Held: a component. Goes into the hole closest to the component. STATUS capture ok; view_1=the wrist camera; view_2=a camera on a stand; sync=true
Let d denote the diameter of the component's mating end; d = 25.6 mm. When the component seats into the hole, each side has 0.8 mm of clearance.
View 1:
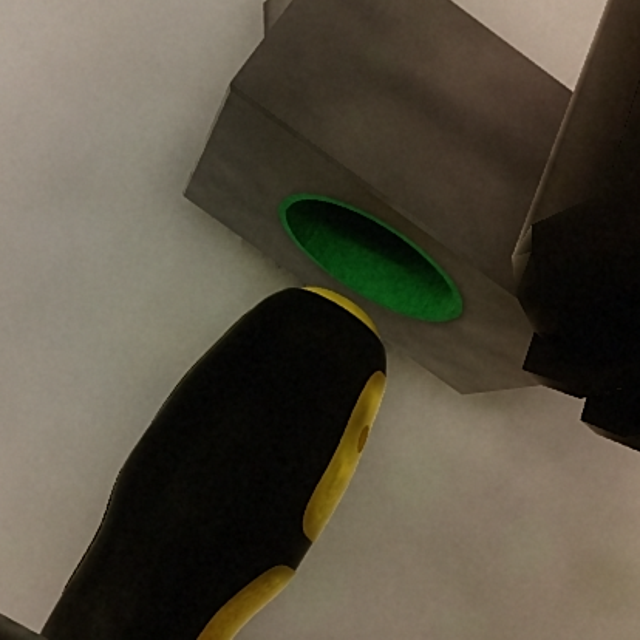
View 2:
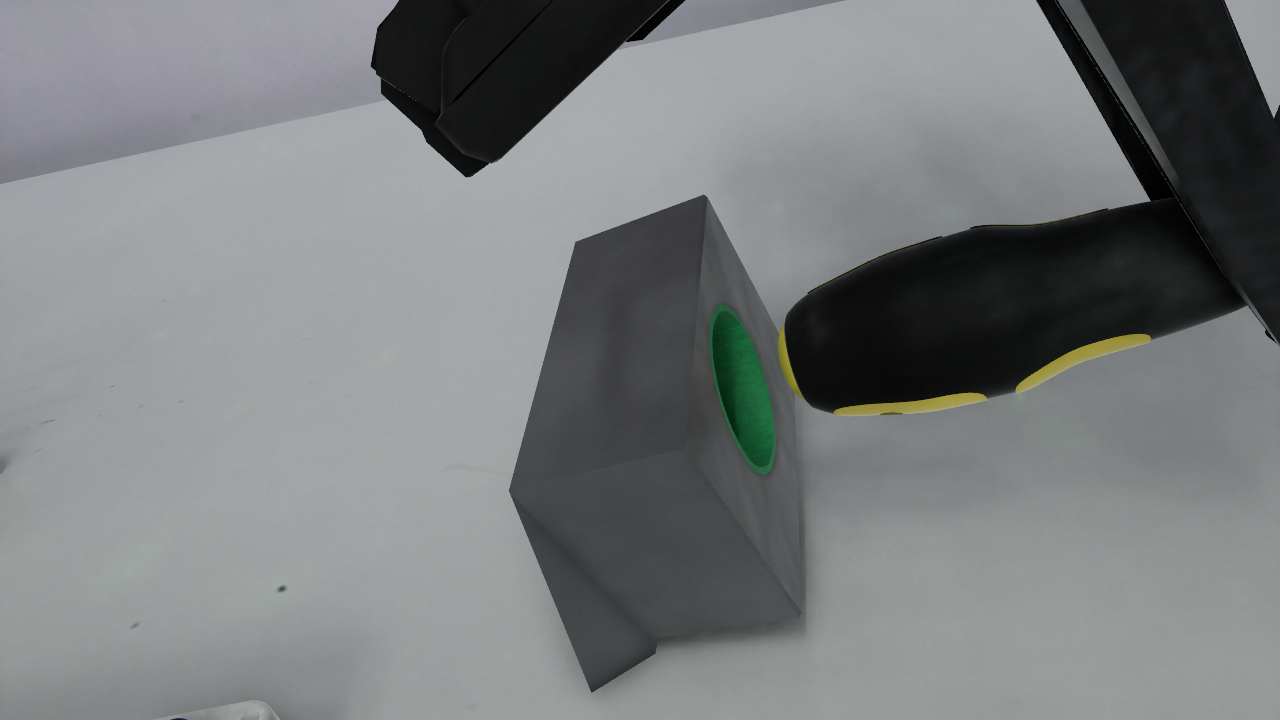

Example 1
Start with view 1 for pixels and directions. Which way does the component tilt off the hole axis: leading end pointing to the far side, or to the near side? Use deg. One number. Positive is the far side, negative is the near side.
-1

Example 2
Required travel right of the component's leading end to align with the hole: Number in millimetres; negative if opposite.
-0.9

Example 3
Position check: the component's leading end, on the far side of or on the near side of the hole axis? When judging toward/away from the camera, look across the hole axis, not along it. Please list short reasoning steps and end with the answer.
View 1: leading end at (346, 303), hole at (366, 260)
View 2: leading end at (782, 364), hole at (744, 388)
Let g be the gap along the axis, d the offset away from view 1's camera, and s the offset to the right in view 1
s ≈ 0.9 mm
In view 1 it looks 6.5 mm out along the axis: 0.94 g + 0.35 d = 6.5
In view 2 it looks -2.2 mm across the axis (down is positive): 0.59 d - 0.81 s = -2.2
Solving: g = 7.8 mm, d = -2.5 mm
Final answer: Near side
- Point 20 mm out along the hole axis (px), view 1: (292, 375)
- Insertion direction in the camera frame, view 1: [0.54, -0.79, 0.28]
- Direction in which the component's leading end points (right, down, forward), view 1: [0.55, -0.79, 0.27]
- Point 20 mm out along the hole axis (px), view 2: (859, 358)
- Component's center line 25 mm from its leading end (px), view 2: (936, 324)
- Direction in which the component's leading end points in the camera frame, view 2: [-0.89, 0.25, 0.39]
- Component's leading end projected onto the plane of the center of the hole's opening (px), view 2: (738, 376)
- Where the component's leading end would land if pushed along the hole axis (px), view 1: (375, 258)

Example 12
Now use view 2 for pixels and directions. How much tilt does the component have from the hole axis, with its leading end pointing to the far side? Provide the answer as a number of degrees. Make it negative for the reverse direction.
0

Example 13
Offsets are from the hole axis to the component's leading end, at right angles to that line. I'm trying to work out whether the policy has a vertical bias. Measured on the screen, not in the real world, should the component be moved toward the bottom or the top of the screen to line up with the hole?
Bottom

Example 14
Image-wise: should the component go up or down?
Down
